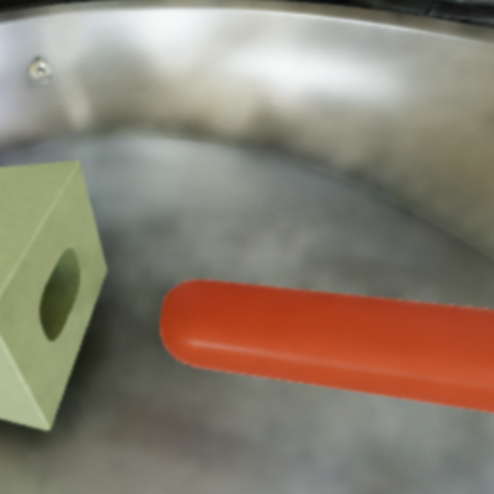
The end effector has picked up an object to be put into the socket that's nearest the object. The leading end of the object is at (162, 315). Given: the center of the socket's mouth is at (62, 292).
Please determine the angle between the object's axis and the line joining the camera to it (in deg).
84°
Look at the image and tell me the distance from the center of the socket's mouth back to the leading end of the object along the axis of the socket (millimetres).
20.6 mm
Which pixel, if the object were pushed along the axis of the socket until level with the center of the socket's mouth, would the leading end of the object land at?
(58, 305)
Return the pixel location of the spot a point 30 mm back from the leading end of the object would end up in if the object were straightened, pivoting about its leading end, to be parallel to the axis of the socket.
(376, 336)
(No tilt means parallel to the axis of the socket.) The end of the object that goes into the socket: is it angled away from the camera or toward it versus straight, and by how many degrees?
Toward the camera, 4°
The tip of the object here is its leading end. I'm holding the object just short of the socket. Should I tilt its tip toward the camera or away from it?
Away from the camera.
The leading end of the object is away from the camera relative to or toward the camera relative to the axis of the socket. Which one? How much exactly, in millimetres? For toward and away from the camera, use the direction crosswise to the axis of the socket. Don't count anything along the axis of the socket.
Toward, 1.4 mm
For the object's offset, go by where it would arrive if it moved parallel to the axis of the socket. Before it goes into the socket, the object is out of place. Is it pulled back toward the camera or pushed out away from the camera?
Pulled back
